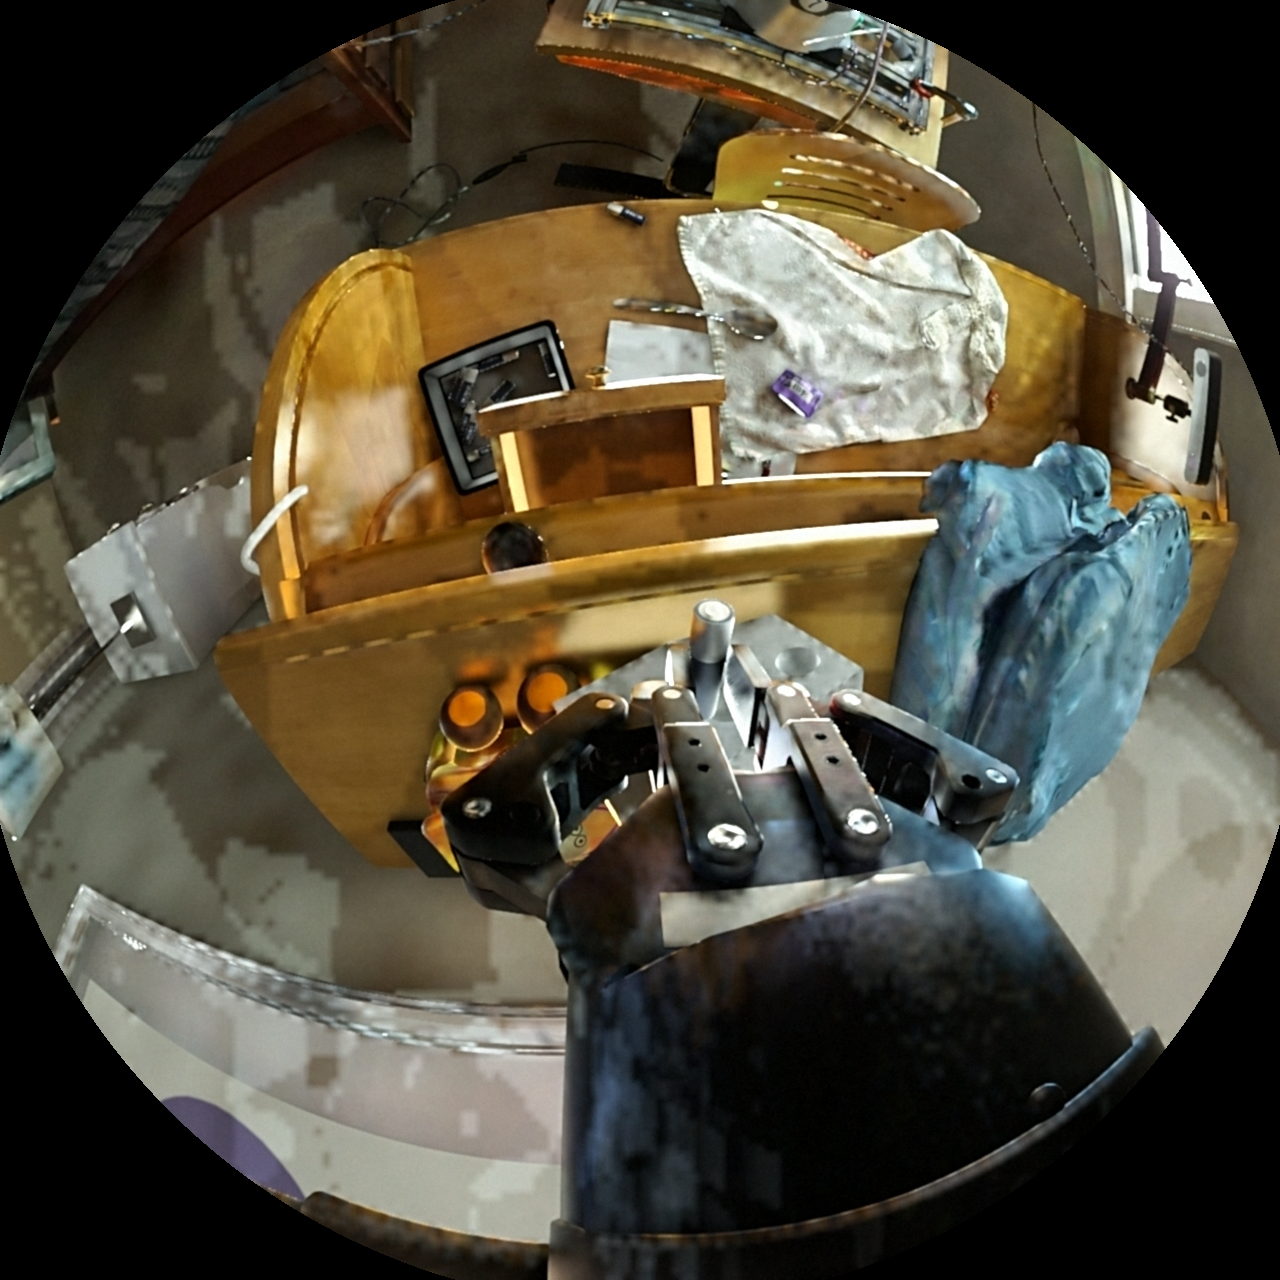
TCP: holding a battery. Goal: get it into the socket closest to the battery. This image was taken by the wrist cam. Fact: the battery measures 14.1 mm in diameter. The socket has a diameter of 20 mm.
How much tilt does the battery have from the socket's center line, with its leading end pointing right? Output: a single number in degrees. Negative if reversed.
-16
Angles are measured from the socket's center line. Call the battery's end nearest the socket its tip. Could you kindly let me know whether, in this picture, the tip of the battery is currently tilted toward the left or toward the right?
The tip is tilted toward the left.
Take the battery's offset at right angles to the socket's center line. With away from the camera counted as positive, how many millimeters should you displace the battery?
3.0 mm
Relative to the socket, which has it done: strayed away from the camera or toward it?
toward
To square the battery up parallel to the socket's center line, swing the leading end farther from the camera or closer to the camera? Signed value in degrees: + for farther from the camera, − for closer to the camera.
-6
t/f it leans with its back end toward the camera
true
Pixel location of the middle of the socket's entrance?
(727, 704)
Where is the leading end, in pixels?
(697, 708)
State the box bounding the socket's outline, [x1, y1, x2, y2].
[704, 687, 751, 722]
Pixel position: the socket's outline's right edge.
(751, 699)
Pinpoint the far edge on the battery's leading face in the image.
(696, 695)
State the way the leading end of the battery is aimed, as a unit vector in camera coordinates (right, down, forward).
[-0.02, 0.76, 0.65]
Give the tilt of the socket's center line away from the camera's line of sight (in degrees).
46°
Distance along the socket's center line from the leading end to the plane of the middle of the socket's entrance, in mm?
4.3 mm
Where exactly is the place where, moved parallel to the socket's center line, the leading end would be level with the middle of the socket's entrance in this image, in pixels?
(699, 715)
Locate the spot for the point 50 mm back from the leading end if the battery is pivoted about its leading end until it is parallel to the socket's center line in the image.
(672, 604)
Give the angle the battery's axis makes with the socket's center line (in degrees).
17°
